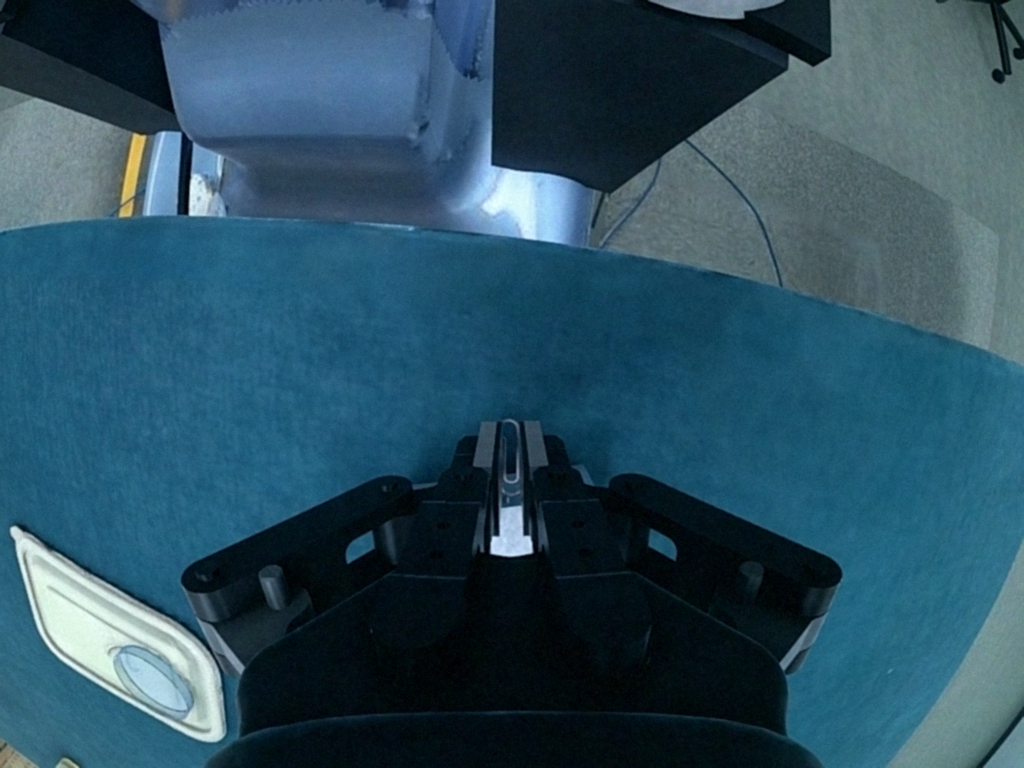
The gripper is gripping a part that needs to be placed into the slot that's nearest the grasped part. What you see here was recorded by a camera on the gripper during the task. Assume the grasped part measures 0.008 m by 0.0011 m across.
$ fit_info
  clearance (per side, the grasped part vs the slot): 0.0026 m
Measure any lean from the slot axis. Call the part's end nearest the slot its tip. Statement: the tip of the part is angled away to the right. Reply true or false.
false
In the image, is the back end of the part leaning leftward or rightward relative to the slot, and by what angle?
Rightward, 6°
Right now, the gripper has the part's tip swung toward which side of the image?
Left
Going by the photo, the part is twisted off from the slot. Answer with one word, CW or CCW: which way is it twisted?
CW
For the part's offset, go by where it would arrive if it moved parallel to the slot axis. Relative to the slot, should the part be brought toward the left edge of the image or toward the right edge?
It should be brought toward the left edge.
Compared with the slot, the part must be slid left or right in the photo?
Left
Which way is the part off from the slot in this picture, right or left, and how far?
Right, 7.6 mm
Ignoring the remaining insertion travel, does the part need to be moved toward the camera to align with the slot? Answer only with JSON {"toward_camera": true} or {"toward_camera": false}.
{"toward_camera": false}
